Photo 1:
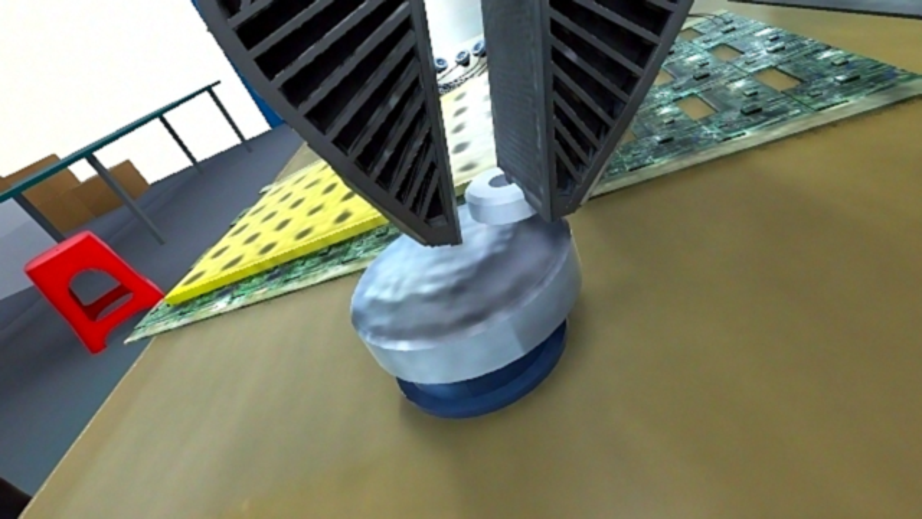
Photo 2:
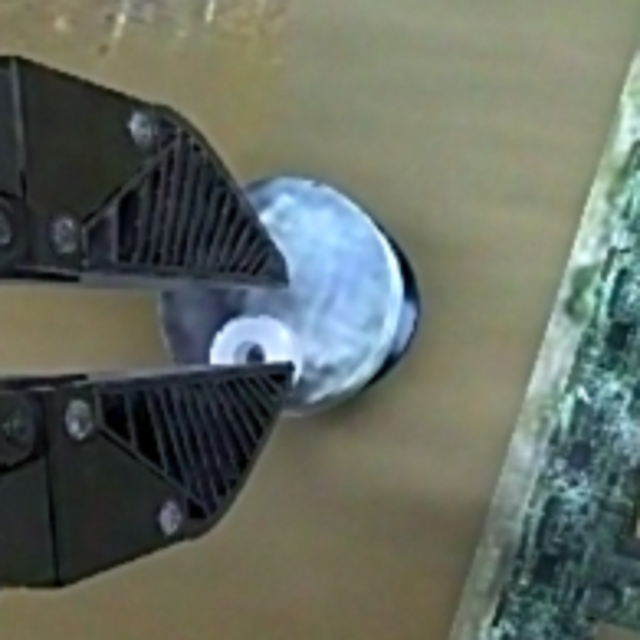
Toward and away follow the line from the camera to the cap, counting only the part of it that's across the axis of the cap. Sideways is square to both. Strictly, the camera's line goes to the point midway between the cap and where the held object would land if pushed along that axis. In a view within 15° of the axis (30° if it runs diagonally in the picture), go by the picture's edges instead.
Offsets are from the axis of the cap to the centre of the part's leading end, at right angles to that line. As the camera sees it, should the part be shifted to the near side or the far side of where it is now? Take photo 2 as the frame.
the far side
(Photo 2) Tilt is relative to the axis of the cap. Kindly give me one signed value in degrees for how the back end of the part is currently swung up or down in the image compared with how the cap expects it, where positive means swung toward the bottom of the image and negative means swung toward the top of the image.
+6°
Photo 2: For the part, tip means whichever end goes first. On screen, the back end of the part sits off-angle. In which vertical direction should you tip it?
Up
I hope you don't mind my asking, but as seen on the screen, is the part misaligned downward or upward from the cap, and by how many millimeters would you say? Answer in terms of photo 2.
Downward, 12.0 mm
